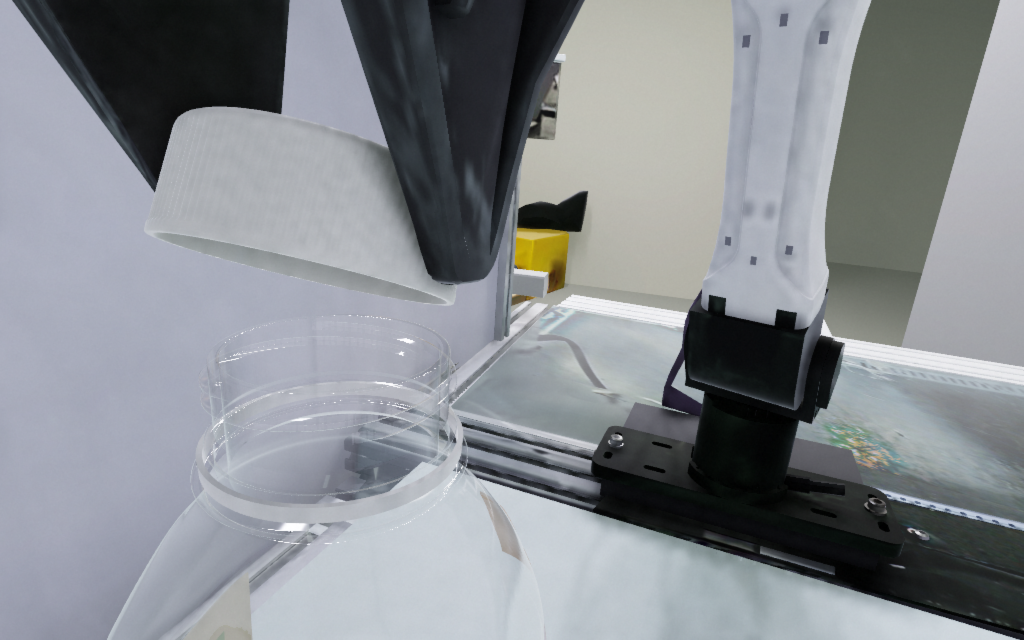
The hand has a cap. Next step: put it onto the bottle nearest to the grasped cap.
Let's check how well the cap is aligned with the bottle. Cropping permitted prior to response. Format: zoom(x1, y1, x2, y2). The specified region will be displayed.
zoom(30, 20, 600, 590)
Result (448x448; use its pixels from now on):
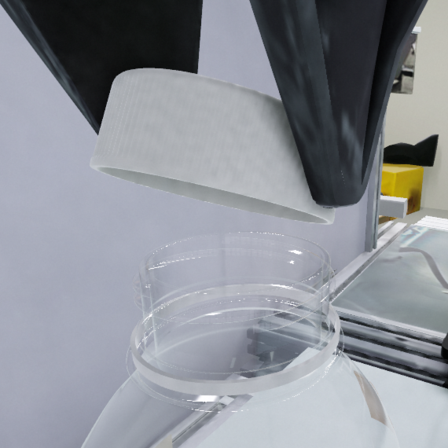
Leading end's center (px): [221, 199]
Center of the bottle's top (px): [240, 256]
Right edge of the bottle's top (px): [329, 252]
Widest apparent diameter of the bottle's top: 191 px
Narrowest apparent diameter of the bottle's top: 63 px
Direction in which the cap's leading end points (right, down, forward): [-0.21, 0.98, -0.06]
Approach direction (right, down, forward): [-0.07, 0.95, 0.29]
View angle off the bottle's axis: 70°
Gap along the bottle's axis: 12.9 mm
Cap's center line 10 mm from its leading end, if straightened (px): [219, 145]
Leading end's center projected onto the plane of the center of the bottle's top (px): [224, 263]
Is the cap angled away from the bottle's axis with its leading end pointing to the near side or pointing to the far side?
Near side
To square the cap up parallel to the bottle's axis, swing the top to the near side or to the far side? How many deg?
17° to the near side
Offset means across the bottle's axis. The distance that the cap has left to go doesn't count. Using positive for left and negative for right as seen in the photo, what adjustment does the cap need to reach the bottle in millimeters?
-3.1 mm
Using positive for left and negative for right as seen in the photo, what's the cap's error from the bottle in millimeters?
+3.1 mm
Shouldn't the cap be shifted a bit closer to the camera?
No
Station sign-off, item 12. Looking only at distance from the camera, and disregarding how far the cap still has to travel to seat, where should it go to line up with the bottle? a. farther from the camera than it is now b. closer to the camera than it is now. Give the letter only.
a
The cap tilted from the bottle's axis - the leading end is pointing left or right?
Left
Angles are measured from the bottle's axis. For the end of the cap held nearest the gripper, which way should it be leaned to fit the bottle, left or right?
left
